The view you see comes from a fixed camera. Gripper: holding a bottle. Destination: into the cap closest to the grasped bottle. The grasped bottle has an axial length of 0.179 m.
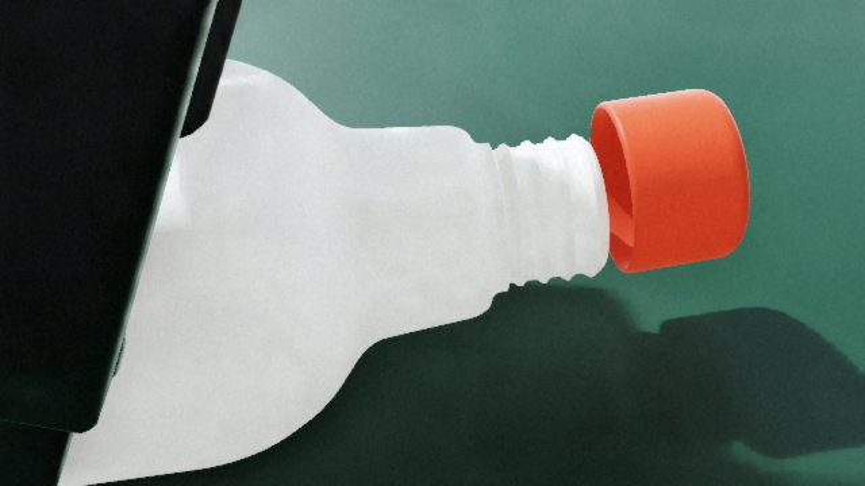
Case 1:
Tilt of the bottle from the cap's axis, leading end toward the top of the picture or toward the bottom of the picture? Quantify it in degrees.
Down, 1 degree
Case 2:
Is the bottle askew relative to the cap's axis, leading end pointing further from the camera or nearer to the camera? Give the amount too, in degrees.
Further, 1 degree
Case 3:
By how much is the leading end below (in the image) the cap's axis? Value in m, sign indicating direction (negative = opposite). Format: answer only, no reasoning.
0.002
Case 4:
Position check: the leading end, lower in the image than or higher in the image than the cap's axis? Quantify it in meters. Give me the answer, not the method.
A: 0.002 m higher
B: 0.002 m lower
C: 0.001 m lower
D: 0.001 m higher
B
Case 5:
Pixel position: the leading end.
(592, 204)
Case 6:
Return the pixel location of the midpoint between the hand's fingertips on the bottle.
(28, 346)
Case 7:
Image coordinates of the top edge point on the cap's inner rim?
(598, 109)
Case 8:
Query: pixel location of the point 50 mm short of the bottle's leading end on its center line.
(298, 242)
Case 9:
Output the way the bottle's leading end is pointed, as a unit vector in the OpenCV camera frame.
[0.99, -0.13, 0.03]
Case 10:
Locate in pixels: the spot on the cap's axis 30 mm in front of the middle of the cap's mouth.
(434, 215)
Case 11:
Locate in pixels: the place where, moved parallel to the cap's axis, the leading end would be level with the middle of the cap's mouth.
(611, 201)
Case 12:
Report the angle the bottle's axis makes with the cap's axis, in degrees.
2 degrees
